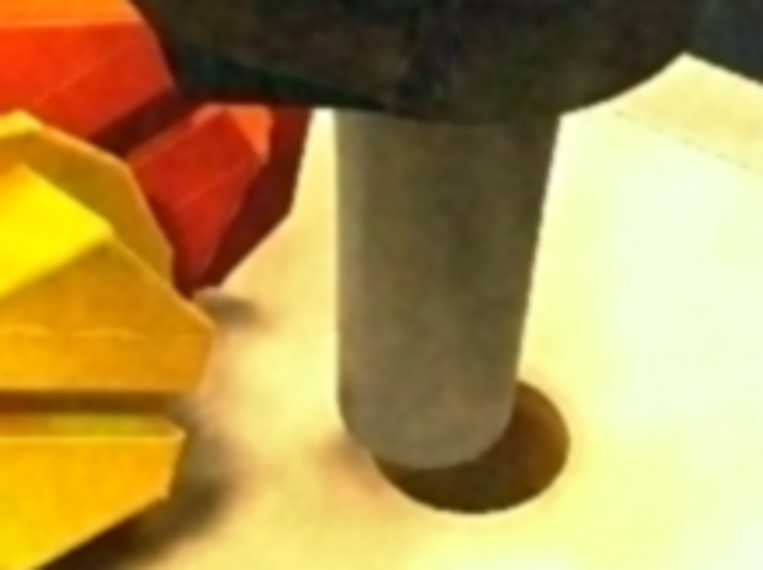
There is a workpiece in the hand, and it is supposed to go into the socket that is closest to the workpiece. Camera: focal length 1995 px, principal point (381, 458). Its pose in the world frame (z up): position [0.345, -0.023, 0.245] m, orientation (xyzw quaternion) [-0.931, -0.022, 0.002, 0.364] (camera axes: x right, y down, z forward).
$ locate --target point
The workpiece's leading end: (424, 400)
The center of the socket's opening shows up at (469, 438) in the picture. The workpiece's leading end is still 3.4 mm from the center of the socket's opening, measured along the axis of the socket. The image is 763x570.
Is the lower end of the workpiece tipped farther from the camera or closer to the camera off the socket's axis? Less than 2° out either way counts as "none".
farther
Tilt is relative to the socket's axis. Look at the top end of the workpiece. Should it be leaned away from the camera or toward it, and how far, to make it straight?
Away from the camera, 5.5 degrees
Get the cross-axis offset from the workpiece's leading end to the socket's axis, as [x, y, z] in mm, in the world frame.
[3.7, -0.7, 0.0]
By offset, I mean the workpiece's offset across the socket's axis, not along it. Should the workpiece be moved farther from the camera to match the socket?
No
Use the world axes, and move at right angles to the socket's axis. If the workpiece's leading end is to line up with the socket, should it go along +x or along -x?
+x
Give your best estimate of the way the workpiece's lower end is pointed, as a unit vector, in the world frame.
[-0.02, 0.10, -1.00]
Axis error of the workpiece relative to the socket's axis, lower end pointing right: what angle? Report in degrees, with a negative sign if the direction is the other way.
-1.4
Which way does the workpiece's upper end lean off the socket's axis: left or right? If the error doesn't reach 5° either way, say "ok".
ok
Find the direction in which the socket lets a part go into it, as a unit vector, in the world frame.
[0.00, 0.00, -1.00]
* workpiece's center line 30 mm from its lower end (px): (445, 124)
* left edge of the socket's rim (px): (368, 432)
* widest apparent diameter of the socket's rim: 199 px
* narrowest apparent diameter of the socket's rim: 143 px
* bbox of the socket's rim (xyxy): [369, 368, 568, 512]
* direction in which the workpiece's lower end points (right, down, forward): [-0.03, 0.60, 0.80]
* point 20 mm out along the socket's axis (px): (481, 251)
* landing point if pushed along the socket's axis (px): (423, 429)
